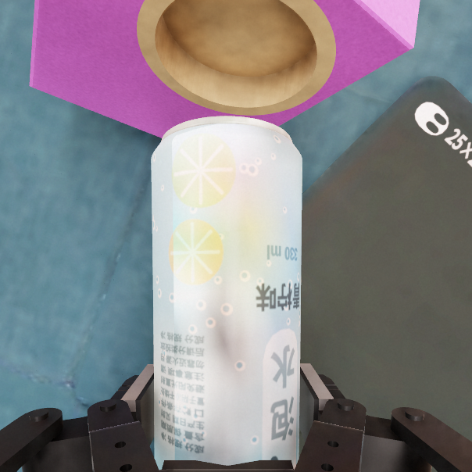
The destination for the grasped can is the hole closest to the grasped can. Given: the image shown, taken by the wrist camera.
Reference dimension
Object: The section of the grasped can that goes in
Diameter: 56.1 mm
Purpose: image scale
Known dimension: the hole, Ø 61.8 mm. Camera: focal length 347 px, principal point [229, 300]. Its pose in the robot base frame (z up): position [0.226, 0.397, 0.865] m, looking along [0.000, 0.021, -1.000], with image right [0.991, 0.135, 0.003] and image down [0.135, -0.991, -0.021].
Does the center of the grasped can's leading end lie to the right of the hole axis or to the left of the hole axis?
right
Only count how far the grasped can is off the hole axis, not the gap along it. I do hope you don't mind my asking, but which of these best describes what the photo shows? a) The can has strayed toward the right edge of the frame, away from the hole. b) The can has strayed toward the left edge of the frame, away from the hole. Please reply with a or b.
a
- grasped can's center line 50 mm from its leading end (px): [225, 279]
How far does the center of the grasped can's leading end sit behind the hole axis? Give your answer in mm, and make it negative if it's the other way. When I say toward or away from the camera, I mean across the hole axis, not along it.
-3.0
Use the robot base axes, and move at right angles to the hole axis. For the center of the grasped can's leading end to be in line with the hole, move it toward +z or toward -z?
-z
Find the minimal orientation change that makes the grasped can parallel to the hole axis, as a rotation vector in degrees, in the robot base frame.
[-5, 0, -7]
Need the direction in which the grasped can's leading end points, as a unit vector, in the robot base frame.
[-0.13, 0.99, 0.08]
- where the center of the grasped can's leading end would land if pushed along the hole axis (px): [239, 55]
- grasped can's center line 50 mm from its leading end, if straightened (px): [208, 277]
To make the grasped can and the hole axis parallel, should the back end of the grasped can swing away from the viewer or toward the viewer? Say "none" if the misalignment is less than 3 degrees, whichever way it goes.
toward
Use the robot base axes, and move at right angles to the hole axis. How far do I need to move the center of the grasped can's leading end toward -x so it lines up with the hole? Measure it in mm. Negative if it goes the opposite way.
1.3
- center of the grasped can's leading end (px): [226, 145]
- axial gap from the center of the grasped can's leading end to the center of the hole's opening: 34.4 mm
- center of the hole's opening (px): [235, 60]
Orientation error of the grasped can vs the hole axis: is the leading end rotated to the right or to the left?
left
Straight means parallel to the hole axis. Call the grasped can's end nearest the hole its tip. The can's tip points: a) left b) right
a
